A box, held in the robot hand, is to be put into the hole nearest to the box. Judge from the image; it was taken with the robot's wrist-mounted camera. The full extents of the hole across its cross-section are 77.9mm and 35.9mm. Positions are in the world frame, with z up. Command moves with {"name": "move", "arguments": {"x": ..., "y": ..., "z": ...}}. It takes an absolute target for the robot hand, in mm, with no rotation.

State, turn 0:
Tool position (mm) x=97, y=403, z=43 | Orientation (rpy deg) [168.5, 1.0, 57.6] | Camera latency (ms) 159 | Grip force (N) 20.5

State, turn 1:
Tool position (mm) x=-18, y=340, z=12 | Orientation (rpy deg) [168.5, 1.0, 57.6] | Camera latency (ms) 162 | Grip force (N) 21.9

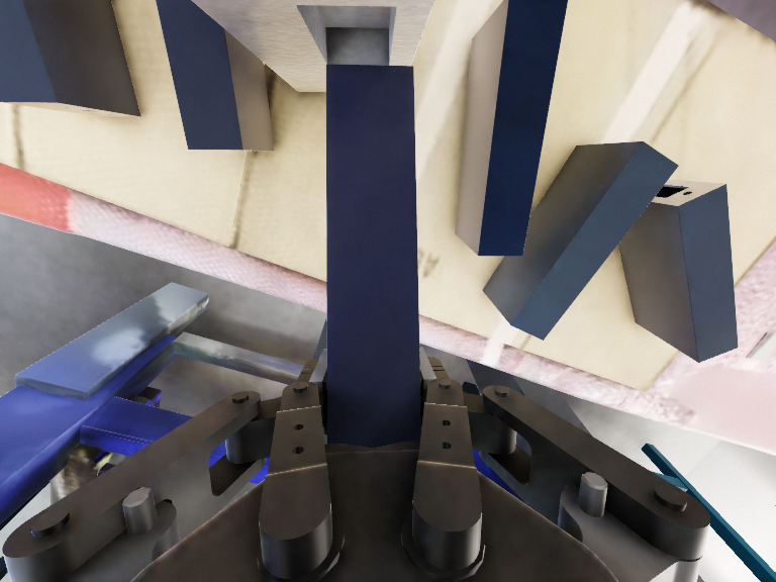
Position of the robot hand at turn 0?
x=97, y=403, z=43

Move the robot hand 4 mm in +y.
{"name": "move", "arguments": {"x": -18, "y": 344, "z": 12}}
